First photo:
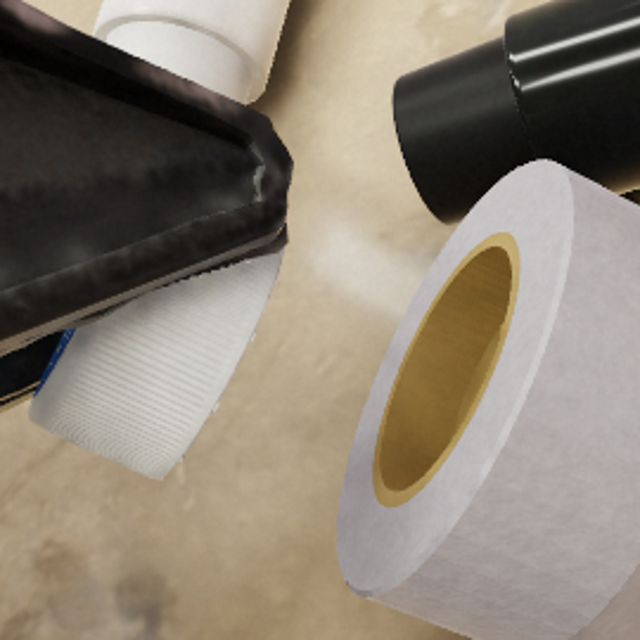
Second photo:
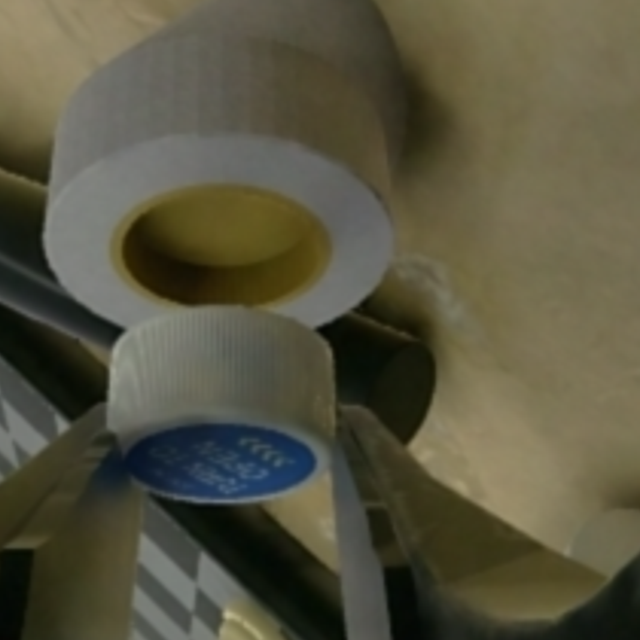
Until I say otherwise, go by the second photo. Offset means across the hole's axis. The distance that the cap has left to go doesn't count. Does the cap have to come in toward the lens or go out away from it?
out
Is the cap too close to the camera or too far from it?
Too close
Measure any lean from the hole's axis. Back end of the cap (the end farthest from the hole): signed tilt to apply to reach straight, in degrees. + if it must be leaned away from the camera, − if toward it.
-1.6°
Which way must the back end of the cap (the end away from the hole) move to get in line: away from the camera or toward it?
Toward it
